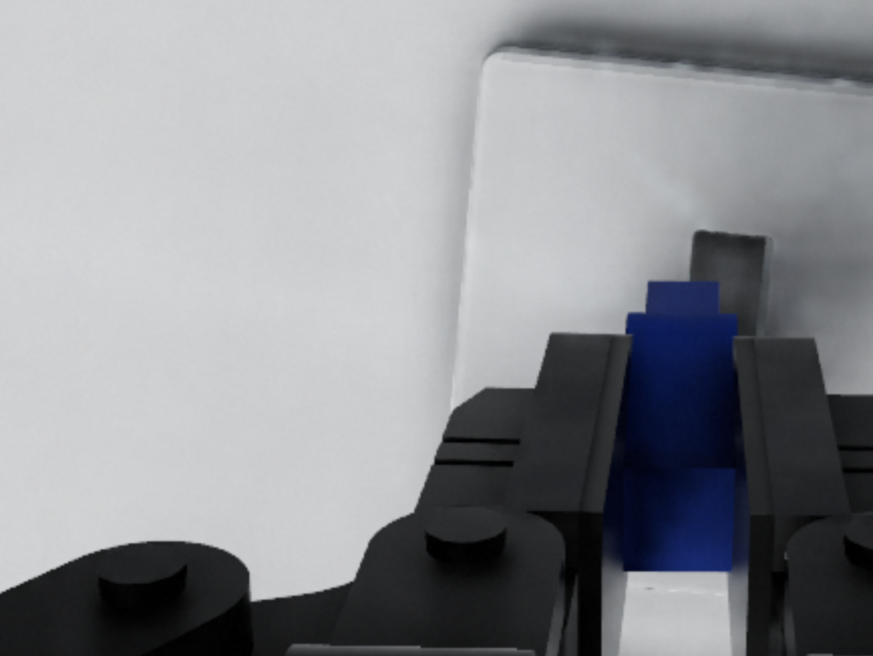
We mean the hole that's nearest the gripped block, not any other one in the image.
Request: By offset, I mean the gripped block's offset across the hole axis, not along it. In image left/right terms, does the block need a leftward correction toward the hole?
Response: No
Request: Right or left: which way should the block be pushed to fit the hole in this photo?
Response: It should be pushed to the right.
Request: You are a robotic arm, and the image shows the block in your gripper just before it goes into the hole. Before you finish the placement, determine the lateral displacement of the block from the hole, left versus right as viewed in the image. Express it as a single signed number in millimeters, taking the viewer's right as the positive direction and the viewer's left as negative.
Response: -3.9 mm
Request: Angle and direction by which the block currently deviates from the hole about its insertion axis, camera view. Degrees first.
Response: 5° counterclockwise
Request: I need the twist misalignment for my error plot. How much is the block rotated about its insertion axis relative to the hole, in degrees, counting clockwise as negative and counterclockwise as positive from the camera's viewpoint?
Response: 5°
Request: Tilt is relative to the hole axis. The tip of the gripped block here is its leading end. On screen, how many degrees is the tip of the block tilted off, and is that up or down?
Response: 15°, up
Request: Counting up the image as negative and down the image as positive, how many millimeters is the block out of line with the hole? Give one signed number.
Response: +2.4 mm
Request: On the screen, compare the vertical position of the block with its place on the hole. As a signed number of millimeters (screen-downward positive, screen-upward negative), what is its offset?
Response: +2.4 mm
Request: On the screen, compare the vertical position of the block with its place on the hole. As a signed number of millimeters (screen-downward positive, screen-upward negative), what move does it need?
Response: -2.4 mm
